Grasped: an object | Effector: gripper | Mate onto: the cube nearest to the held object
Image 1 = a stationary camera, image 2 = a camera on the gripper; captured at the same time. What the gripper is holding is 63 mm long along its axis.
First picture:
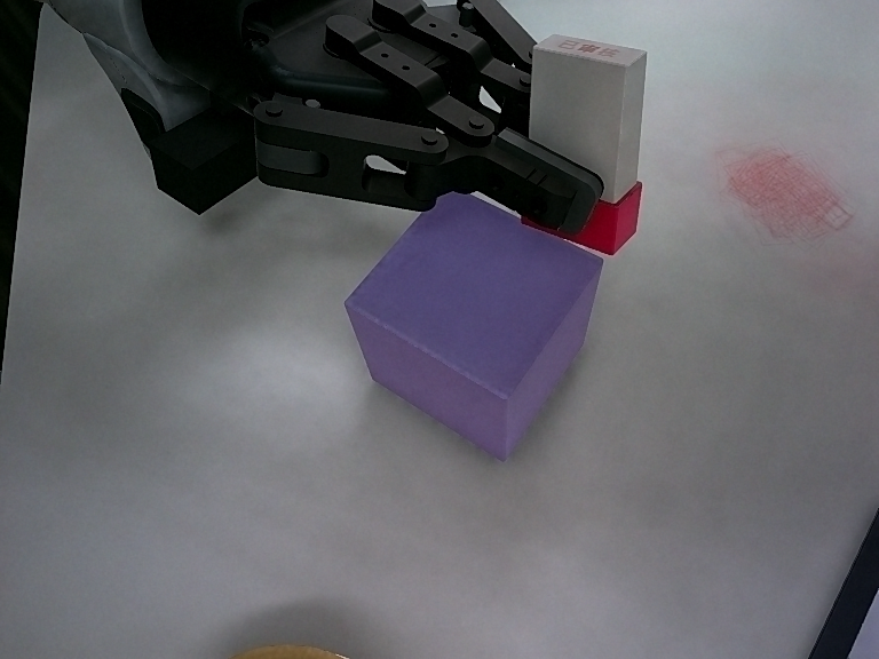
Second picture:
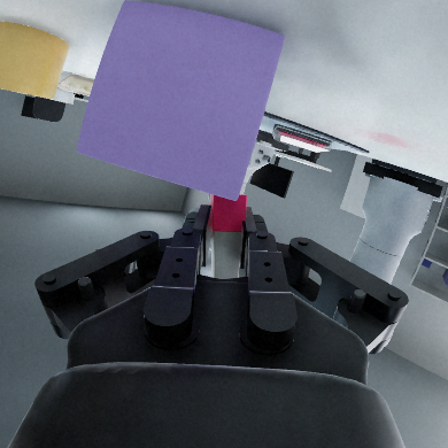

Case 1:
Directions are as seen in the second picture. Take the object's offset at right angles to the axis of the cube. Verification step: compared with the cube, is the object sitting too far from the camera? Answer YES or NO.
YES
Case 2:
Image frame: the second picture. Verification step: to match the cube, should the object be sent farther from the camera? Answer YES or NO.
NO
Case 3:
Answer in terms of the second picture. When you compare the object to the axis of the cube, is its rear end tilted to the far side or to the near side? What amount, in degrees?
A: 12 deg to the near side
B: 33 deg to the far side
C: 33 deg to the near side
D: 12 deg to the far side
A
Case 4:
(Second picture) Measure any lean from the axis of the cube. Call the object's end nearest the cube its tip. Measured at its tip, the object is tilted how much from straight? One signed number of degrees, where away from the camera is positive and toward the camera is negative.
+12°
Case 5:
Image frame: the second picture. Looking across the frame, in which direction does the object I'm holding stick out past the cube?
To the right.
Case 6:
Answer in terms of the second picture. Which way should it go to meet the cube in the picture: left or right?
Left
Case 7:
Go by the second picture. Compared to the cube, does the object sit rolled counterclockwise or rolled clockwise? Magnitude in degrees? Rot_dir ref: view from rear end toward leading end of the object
Clockwise, 3 deg
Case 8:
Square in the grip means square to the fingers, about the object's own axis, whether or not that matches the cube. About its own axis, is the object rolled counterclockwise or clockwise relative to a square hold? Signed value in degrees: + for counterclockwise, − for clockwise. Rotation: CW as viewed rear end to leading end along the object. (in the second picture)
-6
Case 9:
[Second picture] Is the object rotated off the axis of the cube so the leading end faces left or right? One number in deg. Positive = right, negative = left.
-14
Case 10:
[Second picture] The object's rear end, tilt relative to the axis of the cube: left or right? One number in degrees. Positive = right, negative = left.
+14
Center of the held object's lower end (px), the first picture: (577, 227)
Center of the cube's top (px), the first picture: (474, 280)
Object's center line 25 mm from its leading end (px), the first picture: (581, 164)
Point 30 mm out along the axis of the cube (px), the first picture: (471, 229)
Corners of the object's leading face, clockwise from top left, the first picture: (520, 223), (546, 201), (637, 231), (612, 256)
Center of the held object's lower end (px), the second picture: (226, 193)
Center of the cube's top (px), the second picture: (168, 166)
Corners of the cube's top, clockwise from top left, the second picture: (74, 152), (131, 146), (230, 175), (237, 202)
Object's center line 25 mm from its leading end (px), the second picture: (225, 235)
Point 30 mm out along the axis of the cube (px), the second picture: (154, 220)
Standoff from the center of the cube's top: 9.3 mm
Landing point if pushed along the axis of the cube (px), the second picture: (231, 178)
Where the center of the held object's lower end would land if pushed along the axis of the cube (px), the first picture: (574, 242)
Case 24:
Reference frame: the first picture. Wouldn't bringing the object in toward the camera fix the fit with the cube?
Yes
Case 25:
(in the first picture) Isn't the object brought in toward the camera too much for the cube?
No
